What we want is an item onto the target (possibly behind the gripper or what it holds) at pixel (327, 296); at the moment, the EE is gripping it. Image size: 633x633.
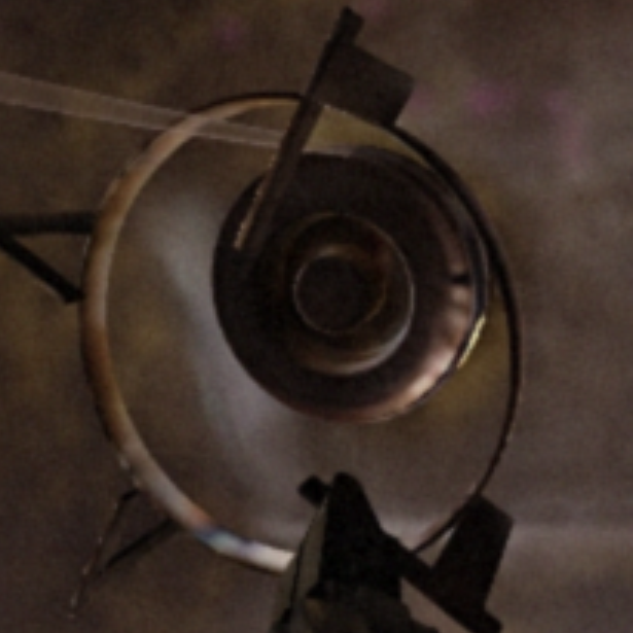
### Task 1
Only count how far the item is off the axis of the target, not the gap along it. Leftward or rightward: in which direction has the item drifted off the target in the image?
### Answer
Rightward

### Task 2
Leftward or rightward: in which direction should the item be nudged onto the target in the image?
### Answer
Leftward

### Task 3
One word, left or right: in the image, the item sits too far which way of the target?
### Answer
right

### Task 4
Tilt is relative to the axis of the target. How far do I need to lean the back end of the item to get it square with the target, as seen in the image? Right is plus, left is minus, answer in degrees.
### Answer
2°

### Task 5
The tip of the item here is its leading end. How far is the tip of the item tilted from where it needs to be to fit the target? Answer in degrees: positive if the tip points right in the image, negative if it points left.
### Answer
+2°

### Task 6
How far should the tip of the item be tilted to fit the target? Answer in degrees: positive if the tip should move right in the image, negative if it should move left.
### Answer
-2°

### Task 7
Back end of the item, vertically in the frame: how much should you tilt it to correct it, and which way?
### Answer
5°, down

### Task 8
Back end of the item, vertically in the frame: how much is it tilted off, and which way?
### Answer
5°, up
